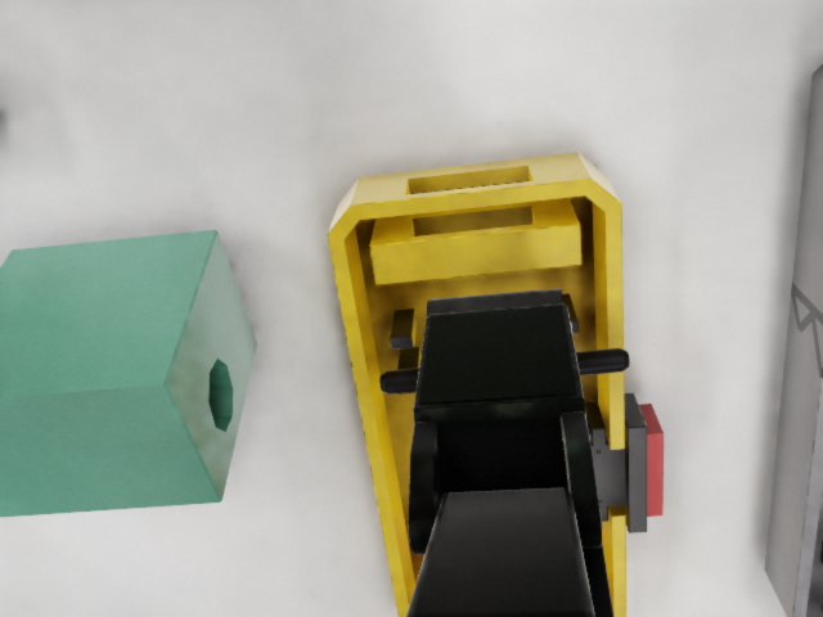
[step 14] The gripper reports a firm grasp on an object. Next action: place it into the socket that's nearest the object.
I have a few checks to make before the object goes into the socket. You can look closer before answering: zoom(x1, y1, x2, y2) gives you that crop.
zoom(150, 240, 430, 520)
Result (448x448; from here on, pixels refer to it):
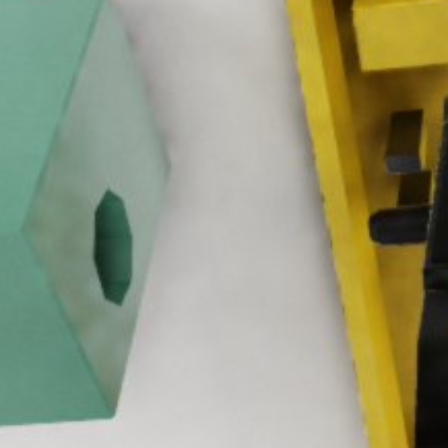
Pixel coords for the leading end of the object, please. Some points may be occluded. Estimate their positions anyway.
(369, 228)
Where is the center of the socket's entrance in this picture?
(114, 247)
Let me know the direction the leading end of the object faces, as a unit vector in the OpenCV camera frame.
[-0.99, 0.11, 0.09]
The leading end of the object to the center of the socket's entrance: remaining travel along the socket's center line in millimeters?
40.9 mm
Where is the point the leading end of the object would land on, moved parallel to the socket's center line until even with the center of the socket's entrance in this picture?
(119, 248)
